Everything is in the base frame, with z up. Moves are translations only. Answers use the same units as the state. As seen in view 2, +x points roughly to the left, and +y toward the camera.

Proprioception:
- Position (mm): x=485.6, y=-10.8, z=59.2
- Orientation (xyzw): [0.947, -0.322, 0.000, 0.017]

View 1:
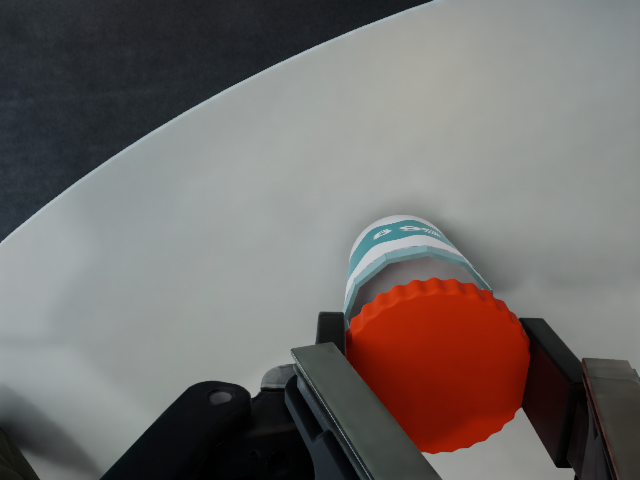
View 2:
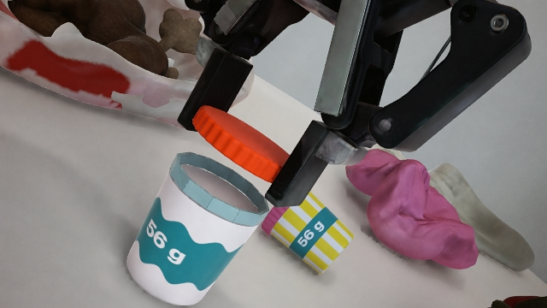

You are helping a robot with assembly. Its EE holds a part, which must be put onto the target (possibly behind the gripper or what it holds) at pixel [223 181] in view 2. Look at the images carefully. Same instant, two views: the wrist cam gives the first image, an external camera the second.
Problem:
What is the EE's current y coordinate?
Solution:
-10.8 mm
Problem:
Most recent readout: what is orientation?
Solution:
[0.947, -0.322, 0.000, 0.017]
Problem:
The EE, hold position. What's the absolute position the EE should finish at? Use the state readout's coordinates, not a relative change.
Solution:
x=485.6, y=-10.8, z=59.2
